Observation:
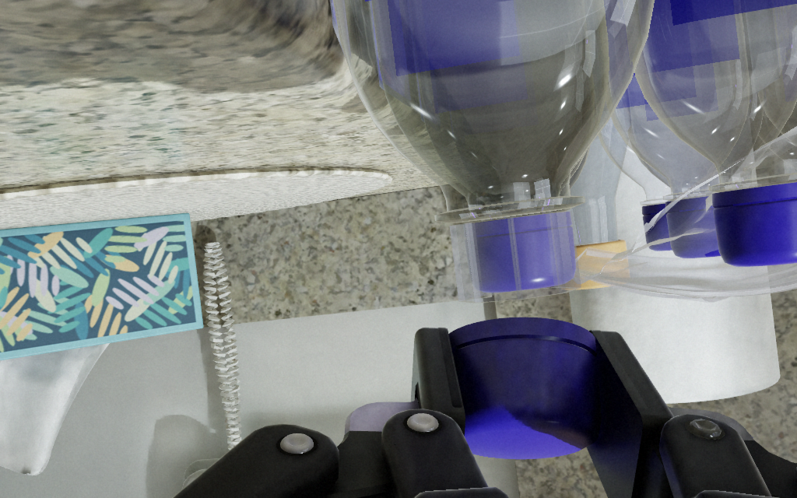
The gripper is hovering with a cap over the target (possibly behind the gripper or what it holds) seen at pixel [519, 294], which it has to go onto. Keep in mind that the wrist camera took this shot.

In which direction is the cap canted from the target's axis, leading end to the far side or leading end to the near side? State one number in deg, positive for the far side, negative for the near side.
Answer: +28
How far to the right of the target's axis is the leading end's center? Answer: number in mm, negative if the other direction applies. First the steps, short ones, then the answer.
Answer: Leading end at [517, 345], target at [519, 294]
Gap along the axis ≈ 9.4 mm
Pushed straight on, it lands at [512, 299]
Its miss has a component of 7.9 px left
Scale that way ≈ 4.9 px/mm
Offset = 7.9 / 4.9 = 1.6 mm
Answer: -1.6
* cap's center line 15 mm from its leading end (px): [520, 419]
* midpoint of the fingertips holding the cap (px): [512, 371]
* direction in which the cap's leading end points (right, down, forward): [0.02, -0.89, 0.45]
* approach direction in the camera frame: [-0.12, -0.99, -0.01]
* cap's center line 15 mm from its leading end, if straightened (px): [526, 419]
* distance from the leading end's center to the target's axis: 9.5 mm
